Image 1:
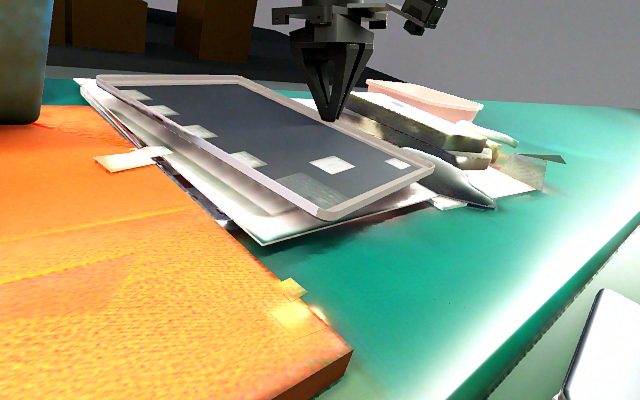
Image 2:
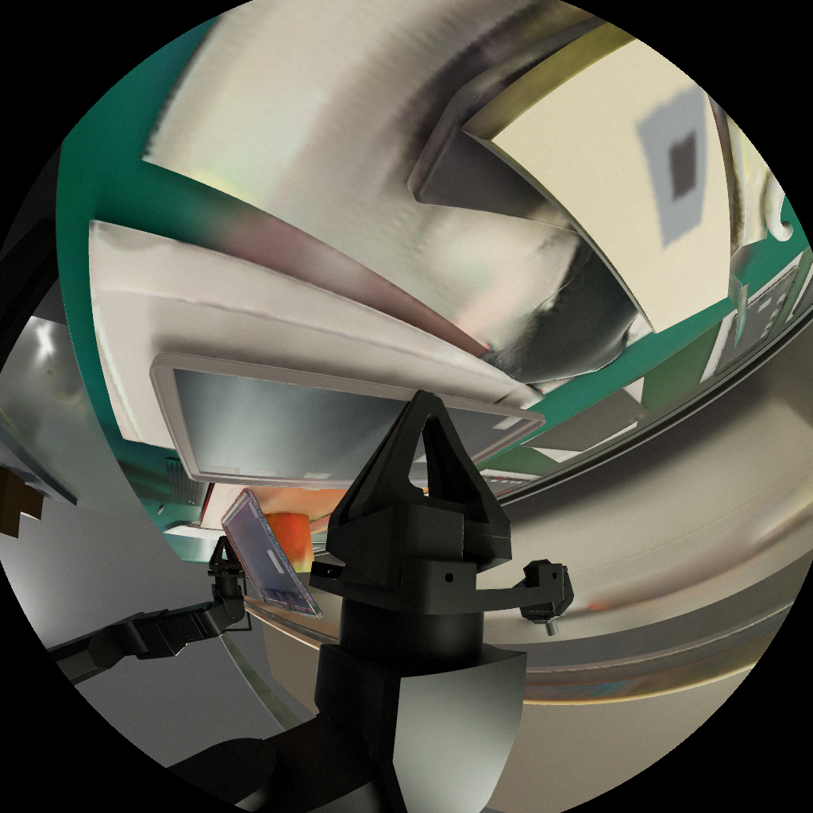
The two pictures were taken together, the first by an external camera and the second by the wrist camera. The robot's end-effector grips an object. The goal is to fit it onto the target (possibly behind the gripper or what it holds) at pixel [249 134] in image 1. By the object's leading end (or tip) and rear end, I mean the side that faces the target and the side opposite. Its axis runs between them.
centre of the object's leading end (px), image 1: (266, 130)
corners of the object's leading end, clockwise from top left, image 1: (92, 84), (237, 82), (434, 173), (326, 227)
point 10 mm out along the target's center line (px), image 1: (251, 124)
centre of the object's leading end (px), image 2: (353, 448)
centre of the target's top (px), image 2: (320, 419)
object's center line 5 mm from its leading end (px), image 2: (354, 454)
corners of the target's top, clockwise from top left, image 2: (84, 219), (548, 395), (403, 476), (123, 439)
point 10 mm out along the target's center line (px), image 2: (321, 432)
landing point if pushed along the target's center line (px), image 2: (351, 429)
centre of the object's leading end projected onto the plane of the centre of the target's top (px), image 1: (263, 146)
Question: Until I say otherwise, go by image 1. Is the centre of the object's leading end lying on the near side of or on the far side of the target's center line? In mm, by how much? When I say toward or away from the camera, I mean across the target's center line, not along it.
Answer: 25.5 mm to the near side
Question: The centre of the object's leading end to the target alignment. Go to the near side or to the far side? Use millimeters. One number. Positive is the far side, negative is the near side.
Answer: 25.5
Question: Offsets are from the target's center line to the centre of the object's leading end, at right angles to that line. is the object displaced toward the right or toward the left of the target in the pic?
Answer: toward the right
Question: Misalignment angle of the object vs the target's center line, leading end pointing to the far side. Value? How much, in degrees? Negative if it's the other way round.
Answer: 1
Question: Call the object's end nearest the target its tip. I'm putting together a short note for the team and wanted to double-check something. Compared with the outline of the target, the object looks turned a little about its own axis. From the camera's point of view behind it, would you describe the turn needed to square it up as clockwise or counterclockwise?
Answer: Clockwise
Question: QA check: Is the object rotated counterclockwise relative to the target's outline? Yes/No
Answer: Yes
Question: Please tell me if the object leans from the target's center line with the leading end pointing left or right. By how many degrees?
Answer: 0°
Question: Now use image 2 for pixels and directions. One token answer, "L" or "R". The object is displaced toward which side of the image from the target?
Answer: R
